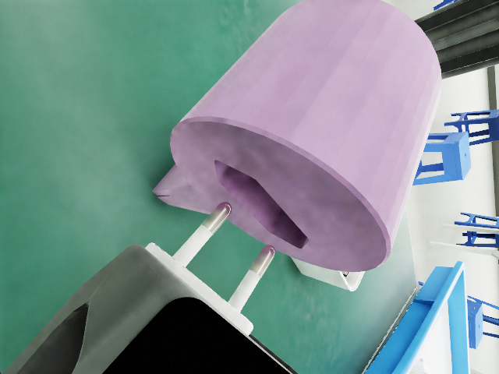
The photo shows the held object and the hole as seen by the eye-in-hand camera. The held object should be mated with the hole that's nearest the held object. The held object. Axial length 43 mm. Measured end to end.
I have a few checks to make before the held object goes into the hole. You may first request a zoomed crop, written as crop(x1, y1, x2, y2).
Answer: crop(130, 110, 360, 340)
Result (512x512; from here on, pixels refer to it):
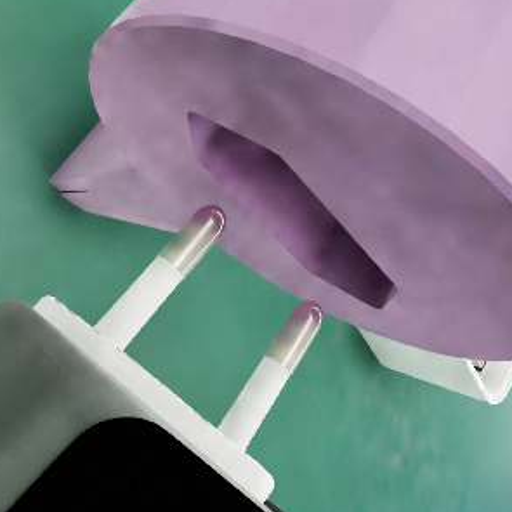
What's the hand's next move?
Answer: Tilt the held object's rear end 5° right, pivoting on its leading end. Move the held object 0.5 mm right and 8.5 mm closer to the camera. Then slide it straight in.
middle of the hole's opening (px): (296, 223)
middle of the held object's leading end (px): (269, 258)
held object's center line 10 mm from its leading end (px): (220, 325)
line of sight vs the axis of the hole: 69°
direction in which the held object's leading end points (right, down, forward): [0.57, -0.71, 0.42]
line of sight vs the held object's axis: 72°
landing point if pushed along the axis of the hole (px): (279, 242)
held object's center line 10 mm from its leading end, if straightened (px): (226, 329)
